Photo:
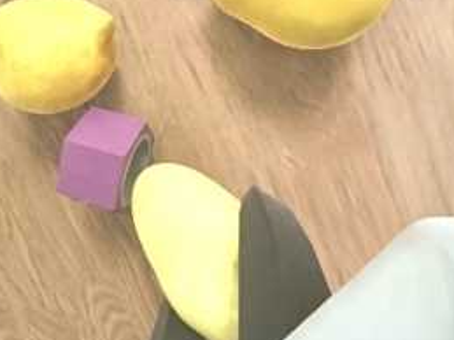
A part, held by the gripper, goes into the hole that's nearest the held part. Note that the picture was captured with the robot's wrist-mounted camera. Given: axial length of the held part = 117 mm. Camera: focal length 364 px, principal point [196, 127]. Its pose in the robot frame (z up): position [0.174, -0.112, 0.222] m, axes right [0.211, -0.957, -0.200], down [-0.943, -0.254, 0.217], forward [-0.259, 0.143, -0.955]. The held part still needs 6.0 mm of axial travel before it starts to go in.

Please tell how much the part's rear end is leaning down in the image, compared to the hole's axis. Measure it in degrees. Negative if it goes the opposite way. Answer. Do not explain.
30

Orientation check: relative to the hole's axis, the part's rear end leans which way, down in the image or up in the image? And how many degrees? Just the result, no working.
30° down

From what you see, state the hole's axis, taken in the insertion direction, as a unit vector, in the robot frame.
[0.00, 1.00, 0.00]

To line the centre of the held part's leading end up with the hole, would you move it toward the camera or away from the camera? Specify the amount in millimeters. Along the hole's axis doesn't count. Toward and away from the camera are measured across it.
Hard to tell from this view: probably between 2.0 mm toward and 14.0 mm away. A closer look or another angle would help.

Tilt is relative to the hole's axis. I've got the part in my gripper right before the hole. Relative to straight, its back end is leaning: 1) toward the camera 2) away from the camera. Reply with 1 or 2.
1

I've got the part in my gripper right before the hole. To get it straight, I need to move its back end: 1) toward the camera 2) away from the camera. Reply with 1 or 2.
2

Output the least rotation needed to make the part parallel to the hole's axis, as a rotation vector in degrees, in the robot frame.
[23, 0, 23]

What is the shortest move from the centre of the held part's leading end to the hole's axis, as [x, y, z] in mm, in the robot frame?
[-1.5, 0.0, -3.7]

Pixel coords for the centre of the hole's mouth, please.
[136, 169]

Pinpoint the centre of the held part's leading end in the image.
[144, 172]

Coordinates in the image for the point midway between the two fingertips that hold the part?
[224, 245]

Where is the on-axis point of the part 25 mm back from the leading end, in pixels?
[172, 205]

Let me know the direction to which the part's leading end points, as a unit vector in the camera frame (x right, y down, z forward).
[-0.65, -0.65, 0.39]

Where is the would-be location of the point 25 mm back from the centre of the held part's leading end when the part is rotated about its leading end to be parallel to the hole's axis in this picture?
[187, 184]

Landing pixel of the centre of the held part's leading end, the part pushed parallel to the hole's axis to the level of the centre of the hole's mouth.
[134, 169]

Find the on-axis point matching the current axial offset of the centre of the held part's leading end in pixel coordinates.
[146, 172]
